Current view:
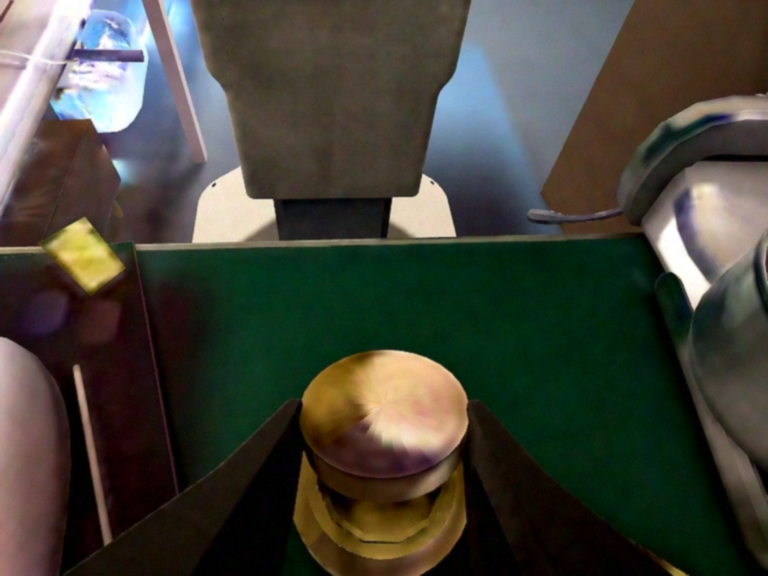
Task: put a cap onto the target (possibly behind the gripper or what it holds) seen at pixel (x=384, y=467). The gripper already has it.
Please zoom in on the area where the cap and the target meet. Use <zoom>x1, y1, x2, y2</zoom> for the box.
<zoom>290, 266, 600, 576</zoom>
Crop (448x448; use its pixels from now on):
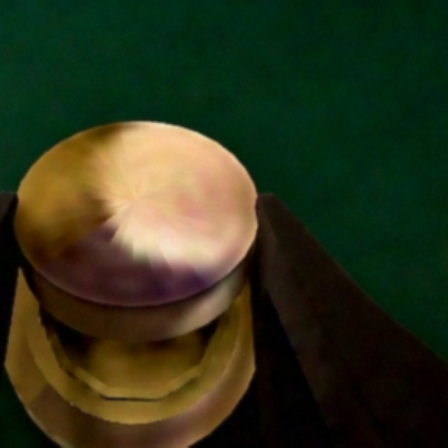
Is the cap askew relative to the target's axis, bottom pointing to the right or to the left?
Right
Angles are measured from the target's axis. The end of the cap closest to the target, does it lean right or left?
It leans right.
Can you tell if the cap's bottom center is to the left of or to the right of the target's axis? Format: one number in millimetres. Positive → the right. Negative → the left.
-2.7
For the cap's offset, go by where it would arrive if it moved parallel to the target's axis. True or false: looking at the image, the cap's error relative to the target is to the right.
False
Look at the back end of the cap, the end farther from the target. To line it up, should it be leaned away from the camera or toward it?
Toward it
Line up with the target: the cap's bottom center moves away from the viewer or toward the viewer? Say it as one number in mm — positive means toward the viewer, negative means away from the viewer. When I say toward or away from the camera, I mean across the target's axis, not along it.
6.3
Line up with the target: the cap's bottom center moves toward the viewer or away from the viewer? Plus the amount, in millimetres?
Toward, 6.3 mm
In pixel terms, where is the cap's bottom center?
(137, 235)
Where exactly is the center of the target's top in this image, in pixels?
(136, 291)
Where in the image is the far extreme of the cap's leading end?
(169, 157)
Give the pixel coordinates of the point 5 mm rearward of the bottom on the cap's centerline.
(136, 214)
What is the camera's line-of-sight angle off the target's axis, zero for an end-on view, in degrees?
14 deg
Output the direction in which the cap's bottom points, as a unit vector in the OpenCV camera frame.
[0.02, 0.85, 0.53]
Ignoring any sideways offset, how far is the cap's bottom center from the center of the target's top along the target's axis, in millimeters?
Hard to tell when looking along the axis: roughly 1 to 15 mm. A side view would help.
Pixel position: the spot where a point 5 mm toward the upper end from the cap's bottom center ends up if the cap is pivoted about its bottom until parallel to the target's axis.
(139, 225)
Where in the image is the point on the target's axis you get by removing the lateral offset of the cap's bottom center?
(141, 276)
